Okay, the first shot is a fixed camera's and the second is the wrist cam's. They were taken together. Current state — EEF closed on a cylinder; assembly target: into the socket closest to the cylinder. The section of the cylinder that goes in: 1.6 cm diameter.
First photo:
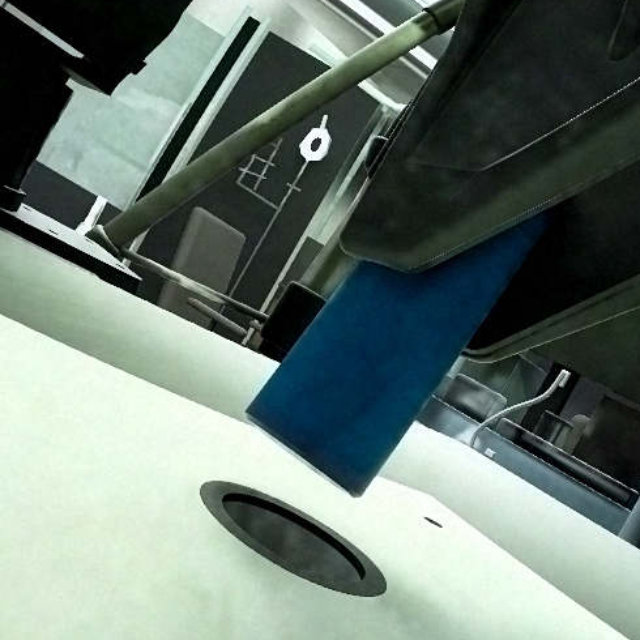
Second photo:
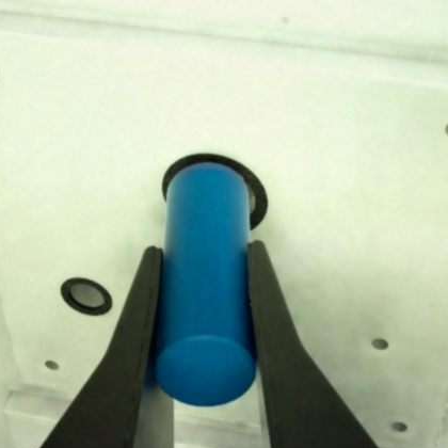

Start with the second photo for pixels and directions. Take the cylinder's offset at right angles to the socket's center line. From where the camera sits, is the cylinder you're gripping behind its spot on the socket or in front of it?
In front
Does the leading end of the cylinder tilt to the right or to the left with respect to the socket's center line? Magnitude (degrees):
left, 11°
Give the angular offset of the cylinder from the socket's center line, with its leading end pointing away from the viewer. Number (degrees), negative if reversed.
9
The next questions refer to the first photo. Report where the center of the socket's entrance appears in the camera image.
(294, 536)
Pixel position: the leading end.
(299, 458)
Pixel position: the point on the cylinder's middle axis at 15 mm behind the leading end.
(377, 352)
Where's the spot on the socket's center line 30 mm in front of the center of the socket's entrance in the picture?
(433, 288)
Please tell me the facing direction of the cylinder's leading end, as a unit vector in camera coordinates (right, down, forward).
[-0.57, 0.77, -0.30]
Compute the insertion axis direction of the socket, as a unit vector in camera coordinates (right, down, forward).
[-0.49, 0.87, -0.07]
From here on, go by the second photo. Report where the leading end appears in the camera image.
(207, 195)
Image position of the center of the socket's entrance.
(214, 196)
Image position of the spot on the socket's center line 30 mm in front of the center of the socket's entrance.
(177, 301)
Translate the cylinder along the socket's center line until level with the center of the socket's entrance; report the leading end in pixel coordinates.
(215, 173)
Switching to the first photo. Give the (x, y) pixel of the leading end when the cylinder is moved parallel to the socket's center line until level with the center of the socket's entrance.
(271, 509)
